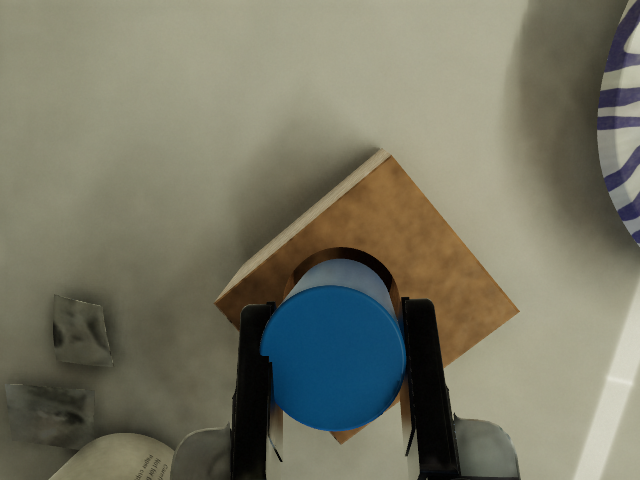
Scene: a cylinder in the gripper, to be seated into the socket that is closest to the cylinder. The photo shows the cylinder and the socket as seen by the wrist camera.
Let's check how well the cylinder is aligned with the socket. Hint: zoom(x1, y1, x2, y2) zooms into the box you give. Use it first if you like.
zoom(150, 150, 480, 480)
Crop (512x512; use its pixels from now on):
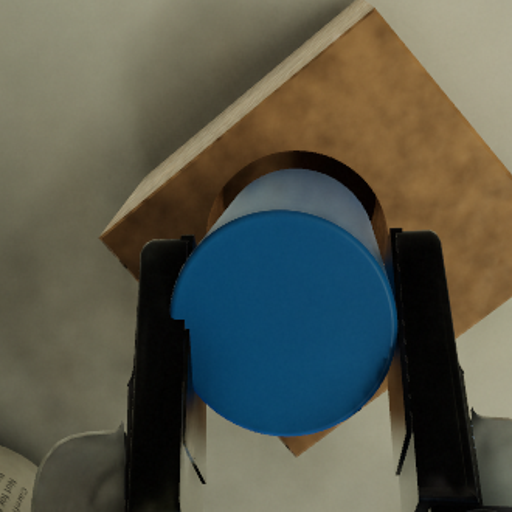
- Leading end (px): (297, 245)
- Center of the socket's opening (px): (296, 239)
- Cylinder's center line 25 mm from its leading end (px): (294, 269)
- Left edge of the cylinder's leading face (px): (219, 241)
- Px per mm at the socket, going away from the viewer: 4.7
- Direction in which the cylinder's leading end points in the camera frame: [0.05, -0.05, 1.00]
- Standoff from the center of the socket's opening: 5 mm
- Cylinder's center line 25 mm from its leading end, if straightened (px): (295, 290)
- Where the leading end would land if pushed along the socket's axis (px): (297, 237)
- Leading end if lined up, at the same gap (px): (296, 246)

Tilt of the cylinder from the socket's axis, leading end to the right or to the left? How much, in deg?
1° right

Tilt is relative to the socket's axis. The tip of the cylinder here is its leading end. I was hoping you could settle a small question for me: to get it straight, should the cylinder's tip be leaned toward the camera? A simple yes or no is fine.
Yes
